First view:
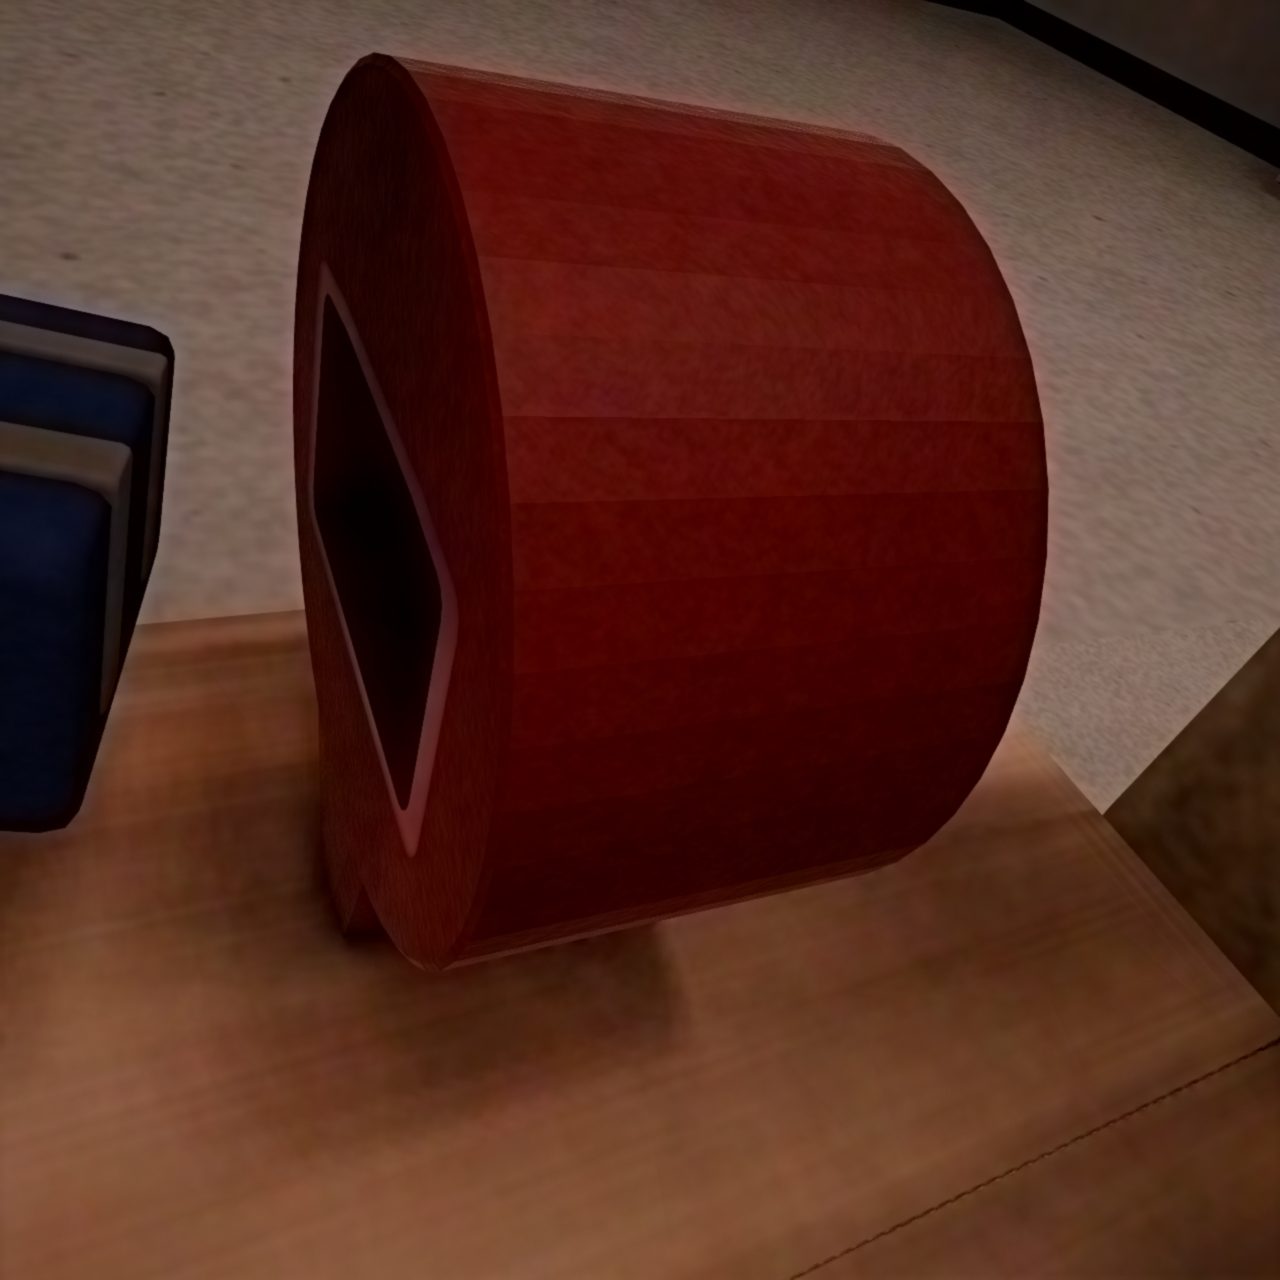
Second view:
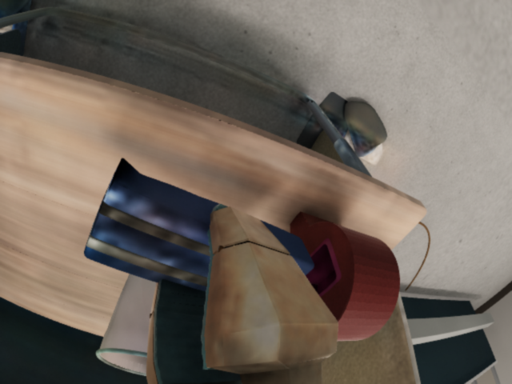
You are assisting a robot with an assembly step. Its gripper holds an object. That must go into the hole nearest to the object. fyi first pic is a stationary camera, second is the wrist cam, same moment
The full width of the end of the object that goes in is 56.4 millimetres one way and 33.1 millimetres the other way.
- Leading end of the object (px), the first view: (137, 549)
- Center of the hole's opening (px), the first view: (363, 535)
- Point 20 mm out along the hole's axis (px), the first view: (176, 543)
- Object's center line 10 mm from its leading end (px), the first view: (31, 533)
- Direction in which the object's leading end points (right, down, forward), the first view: [0.93, 0.13, 0.35]
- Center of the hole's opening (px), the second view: (309, 279)
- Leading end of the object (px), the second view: (284, 274)
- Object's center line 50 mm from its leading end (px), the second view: (231, 258)
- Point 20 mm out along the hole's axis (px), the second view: (288, 276)
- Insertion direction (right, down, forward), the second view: [0.89, 0.31, 0.33]
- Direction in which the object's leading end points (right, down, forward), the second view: [0.76, 0.40, 0.51]
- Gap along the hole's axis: 23.8 mm
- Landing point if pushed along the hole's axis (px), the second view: (309, 279)
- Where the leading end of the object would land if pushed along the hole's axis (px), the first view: (363, 540)
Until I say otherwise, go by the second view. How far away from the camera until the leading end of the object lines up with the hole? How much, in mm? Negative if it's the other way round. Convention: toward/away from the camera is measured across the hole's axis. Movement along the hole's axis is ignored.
-0.4
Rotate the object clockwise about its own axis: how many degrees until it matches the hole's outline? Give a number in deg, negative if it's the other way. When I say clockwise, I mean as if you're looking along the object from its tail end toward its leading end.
9
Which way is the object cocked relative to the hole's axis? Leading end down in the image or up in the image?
Down
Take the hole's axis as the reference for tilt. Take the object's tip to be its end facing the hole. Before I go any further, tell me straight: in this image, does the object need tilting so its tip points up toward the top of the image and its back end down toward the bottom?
Yes
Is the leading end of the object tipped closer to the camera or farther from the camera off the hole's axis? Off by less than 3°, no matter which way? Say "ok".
Farther
